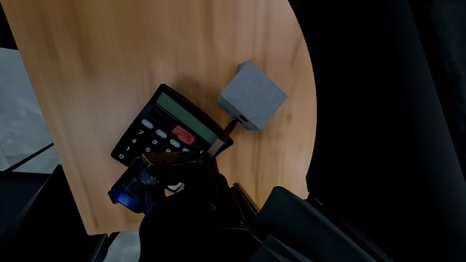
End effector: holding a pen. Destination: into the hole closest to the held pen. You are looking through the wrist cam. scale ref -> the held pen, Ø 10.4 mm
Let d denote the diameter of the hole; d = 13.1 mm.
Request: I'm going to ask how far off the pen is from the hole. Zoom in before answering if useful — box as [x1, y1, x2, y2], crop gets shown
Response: [190, 60, 290, 160]
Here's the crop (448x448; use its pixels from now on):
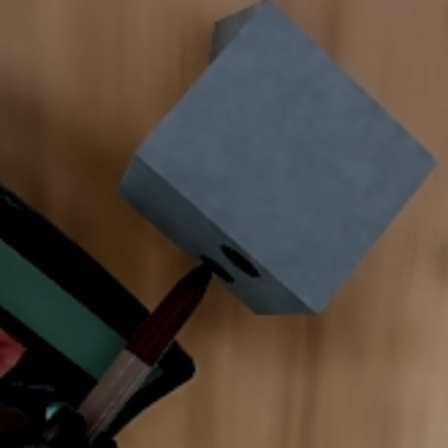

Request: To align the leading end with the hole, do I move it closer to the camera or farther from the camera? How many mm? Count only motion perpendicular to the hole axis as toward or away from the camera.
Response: Unclear from this view: somewhere between 8.0 mm closer and 9.0 mm farther. A closer look or another angle would help.

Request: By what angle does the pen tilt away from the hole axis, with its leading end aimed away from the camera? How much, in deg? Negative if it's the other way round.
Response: 2
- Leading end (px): (209, 264)
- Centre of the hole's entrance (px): (216, 269)
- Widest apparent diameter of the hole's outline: 44 px
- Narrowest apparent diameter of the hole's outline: 9 px
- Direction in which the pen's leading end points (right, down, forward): [0.60, -0.79, 0.16]
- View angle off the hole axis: 78 deg
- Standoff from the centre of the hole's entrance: 0.8 mm
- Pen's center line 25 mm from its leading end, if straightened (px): (154, 330)
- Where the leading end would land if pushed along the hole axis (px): (211, 262)
